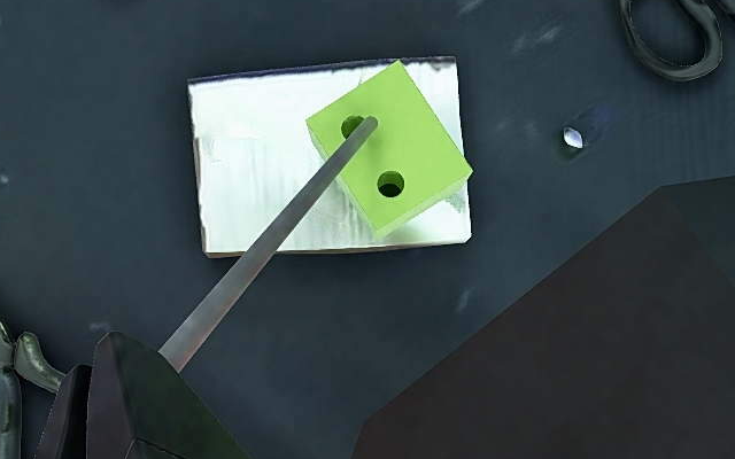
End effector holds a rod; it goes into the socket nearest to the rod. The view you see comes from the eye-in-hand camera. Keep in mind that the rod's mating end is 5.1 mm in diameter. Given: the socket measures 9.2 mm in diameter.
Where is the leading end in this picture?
(370, 123)

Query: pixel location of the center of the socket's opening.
(354, 128)

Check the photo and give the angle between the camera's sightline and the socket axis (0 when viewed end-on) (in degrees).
10

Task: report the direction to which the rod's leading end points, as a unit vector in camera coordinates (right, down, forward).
[0.32, -0.33, 0.89]

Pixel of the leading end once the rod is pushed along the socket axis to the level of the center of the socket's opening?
(370, 125)

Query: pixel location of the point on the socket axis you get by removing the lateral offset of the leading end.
(354, 127)

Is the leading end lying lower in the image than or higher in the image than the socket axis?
Higher

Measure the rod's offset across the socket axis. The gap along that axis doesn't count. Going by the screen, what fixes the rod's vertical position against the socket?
Bring it lower

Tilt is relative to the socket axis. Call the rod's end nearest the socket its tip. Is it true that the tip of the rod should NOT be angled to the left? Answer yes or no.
no

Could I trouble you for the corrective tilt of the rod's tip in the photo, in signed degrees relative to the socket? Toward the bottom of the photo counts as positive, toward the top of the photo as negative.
+22°

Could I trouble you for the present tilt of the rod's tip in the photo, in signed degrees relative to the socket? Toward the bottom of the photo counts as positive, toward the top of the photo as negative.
-22°
